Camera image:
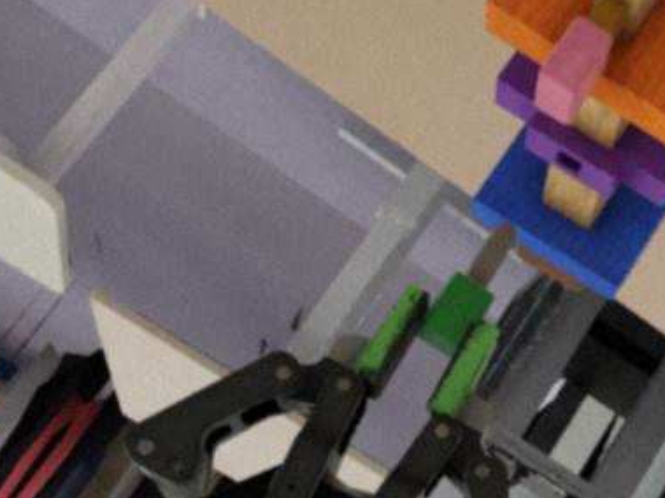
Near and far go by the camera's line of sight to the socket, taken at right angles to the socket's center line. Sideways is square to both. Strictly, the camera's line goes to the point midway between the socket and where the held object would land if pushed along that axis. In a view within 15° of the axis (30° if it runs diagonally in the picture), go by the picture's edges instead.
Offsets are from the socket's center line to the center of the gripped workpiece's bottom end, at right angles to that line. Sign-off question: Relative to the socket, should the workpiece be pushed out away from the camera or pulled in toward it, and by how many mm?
In toward the camera, 3.9 mm
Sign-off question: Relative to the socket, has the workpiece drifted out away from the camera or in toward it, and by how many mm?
Out away from the camera, 3.9 mm
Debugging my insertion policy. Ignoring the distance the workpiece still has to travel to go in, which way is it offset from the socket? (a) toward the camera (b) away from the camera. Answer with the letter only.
b
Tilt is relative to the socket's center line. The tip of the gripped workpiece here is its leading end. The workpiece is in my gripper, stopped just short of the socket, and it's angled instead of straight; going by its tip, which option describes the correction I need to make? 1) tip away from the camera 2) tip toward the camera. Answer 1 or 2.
2
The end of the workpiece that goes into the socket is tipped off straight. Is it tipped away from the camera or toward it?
away
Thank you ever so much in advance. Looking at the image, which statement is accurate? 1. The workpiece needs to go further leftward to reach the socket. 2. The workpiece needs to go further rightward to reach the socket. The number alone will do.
2
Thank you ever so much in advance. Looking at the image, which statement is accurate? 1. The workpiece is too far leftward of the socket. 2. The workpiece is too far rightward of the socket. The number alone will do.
1
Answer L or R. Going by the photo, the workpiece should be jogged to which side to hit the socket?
R
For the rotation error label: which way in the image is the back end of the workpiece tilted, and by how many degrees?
Right, 3°
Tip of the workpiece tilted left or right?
Left
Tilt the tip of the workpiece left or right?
Right
